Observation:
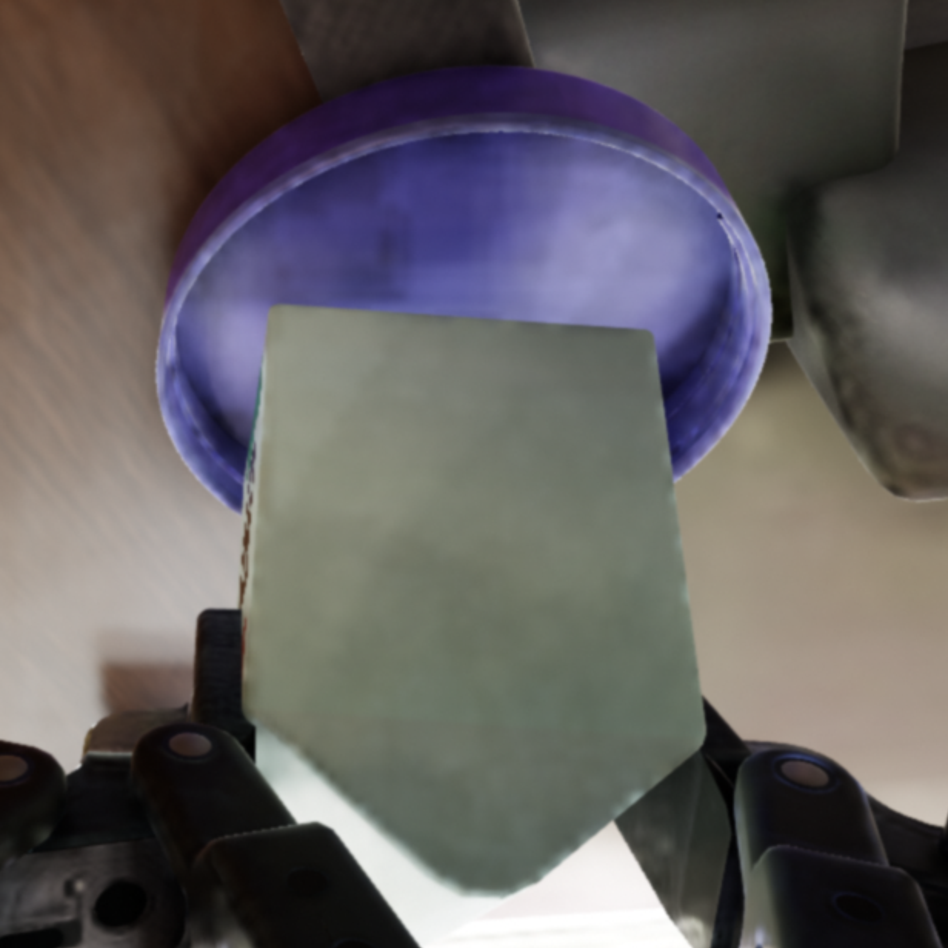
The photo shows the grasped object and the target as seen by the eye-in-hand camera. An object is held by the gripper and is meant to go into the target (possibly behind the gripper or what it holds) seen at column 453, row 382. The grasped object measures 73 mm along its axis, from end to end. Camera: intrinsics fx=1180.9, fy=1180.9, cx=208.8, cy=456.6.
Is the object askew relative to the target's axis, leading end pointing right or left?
Right

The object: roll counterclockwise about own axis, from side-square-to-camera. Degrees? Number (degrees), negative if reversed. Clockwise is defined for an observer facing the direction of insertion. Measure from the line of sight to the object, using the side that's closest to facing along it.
-12

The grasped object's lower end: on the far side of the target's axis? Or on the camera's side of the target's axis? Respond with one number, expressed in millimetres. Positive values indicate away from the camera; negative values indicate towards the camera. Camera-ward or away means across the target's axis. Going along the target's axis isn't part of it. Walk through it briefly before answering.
Leading end at (423, 411), target at (453, 382)
Gap along the axis ≈ 9.1 mm
Pushed straight in, it lands at (418, 369)
Its miss has a component of 18.0 px towards the camera
Scale that way ≈ 4.67 px/mm
Offset = 18.0 / 4.67 = 3.9 mm
=> -3.9

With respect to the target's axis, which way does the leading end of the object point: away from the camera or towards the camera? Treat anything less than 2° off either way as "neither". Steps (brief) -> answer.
Leading end at (423, 411)
50 mm back along its center line: (433, 742)
If it were straight, that would be at (460, 702)
The difference has a component of 50.0 px away from the camera
At about 4.17 px/mm, that's 50.0 / 4.17 = 12.0 mm
Its tail end leans asin(12.0 / 50) = 14° that way, so its leading end points towards the camera
=> Towards

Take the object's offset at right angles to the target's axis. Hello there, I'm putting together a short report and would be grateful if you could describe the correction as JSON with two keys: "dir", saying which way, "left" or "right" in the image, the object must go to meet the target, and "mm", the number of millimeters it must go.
{"dir": "right", "mm": 4.9}
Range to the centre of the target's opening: 18.9 cm
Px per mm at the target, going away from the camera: 4.6
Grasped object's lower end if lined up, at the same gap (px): (459, 424)
